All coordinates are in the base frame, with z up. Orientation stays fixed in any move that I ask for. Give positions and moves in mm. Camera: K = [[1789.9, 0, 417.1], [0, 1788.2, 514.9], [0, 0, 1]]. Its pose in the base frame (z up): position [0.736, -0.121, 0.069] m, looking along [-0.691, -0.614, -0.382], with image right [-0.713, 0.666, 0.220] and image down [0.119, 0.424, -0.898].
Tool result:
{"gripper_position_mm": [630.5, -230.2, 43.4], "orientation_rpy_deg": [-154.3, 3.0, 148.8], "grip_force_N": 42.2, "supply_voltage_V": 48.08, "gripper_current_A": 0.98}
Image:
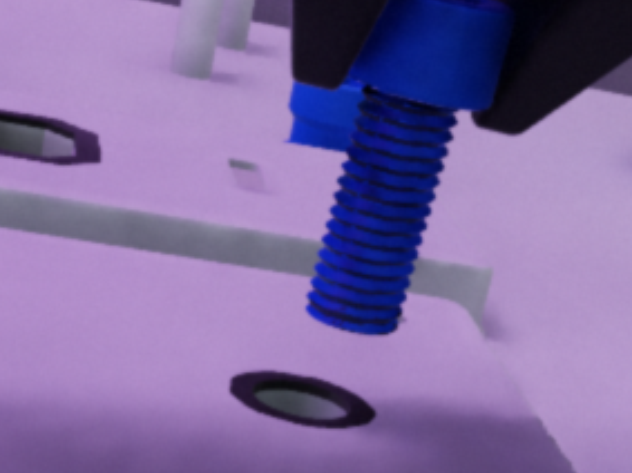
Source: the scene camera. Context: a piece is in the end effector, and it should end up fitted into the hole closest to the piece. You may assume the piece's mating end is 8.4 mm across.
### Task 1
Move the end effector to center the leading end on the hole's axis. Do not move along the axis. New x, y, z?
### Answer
[631.6, -232.9, 43.4]

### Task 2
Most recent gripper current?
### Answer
0.98 A

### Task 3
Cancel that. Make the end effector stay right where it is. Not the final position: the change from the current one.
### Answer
[0.0, 0.0, 0.0]
